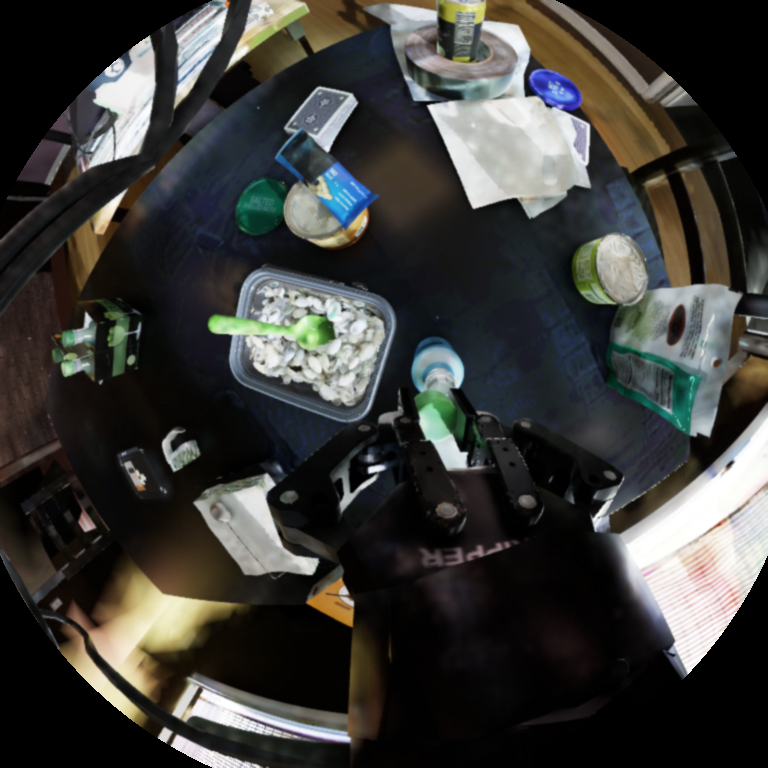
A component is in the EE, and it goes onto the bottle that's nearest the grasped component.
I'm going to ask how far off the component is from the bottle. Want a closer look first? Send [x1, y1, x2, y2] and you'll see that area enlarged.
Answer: [360, 360, 460, 460]
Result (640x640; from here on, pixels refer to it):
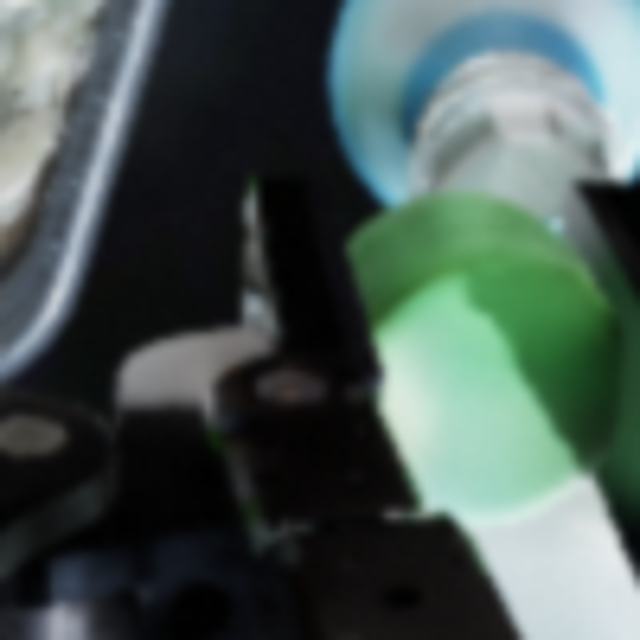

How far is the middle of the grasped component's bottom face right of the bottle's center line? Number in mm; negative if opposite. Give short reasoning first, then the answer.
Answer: Leading end at x=450, y=318, bottle at x=525, y=222
Gap along the axis ≈ 29.0 mm
Pushed straight on, it lands at x=446, y=225
Its miss has a component of 78.8 px left
Scale that way ≈ 9.3 px/mm
Offset = 78.8 / 9.3 = 8.5 mm
Final answer: -8.5

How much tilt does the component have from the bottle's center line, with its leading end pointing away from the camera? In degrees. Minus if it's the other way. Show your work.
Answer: Leading end at x=450, y=318
10 mm back along its center line: x=470, y=359
If it were straight, that would be at x=451, y=358
The difference has a component of 4.1 px away from the camera
At about 10.65 px/mm, that's 4.1 / 10.65 = 0.4 mm
Its back end leans asin(0.4 / 10) = 2° that way, so its leading end points towards the camera
Final answer: -2

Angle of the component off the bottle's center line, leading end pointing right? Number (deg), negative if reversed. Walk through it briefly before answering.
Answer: Leading end at x=450, y=318
10 mm back along its center line: x=470, y=359
If it were straight, that would be at x=451, y=358
The difference has a component of 18.1 px right
At about 11.42 px/mm, that's 18.1 / 11.42 = 1.6 mm
Its back end leans asin(1.6 / 10) = 9° that way, so its leading end points left
Final answer: -9
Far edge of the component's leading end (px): x=463, y=439
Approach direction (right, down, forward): [0.14, -0.26, 0.96]
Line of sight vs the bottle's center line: 17°
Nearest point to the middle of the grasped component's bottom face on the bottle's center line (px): x=541, y=315
